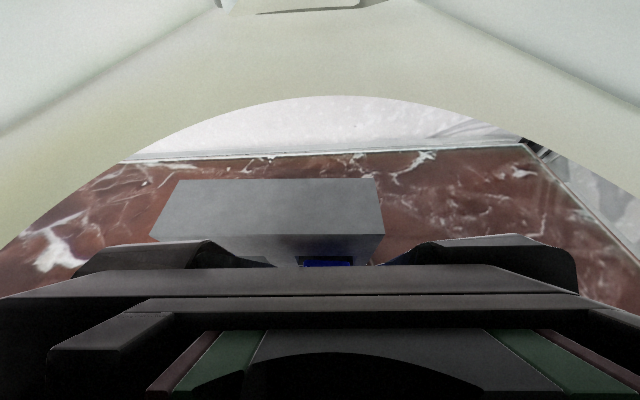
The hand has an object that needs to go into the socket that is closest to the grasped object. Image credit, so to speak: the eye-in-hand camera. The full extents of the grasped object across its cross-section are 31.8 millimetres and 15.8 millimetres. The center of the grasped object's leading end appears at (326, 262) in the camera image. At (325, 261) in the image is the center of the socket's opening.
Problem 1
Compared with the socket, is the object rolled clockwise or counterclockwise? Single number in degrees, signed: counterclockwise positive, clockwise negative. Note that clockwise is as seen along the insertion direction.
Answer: -9
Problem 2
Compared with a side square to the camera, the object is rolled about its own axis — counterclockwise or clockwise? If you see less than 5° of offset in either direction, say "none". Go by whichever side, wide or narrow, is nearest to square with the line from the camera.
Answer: Clockwise
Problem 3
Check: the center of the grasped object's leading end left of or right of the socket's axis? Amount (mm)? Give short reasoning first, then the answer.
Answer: Leading end at (326, 262), socket at (325, 261)
Gap along the axis ≈ 0.6 mm
Pushed straight in, it lands at (326, 261)
Its miss has a component of 0.5 px right
Scale that way ≈ 1.73 px/mm
Offset = 0.5 / 1.73 = 0.3 mm
So: Right, 0.3 mm
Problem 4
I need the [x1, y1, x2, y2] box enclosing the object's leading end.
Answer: [303, 259, 349, 266]
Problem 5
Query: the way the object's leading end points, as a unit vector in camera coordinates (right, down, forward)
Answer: [0.00, -0.82, 0.57]
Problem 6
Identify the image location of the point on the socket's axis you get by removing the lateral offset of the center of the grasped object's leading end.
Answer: (325, 262)
